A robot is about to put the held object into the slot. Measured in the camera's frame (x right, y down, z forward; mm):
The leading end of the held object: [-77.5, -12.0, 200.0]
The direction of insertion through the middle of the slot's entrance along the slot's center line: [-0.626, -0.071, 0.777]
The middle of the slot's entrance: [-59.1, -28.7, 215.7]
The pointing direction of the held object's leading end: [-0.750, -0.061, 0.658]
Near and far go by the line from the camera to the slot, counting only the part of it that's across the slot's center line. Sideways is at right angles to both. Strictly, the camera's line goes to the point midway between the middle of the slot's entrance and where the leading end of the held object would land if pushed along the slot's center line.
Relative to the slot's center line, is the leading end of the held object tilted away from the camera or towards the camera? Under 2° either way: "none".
towards
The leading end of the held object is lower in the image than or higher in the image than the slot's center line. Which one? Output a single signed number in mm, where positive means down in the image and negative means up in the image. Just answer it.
15
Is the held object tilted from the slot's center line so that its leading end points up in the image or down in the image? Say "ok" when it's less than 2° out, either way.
ok
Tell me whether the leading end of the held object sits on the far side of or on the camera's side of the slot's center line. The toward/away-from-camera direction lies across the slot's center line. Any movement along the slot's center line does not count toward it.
camera's side
